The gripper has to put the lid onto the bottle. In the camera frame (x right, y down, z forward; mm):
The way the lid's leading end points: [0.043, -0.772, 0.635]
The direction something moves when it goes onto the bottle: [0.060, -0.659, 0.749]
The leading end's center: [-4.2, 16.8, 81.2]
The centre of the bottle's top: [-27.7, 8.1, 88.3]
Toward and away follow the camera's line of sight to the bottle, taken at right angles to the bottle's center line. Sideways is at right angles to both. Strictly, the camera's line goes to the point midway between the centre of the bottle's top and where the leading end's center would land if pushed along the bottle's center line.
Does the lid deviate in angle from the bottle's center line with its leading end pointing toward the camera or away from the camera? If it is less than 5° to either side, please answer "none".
toward
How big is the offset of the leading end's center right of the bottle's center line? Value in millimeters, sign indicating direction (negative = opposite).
23.6
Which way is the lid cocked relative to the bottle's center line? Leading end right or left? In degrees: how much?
left, 3.5°
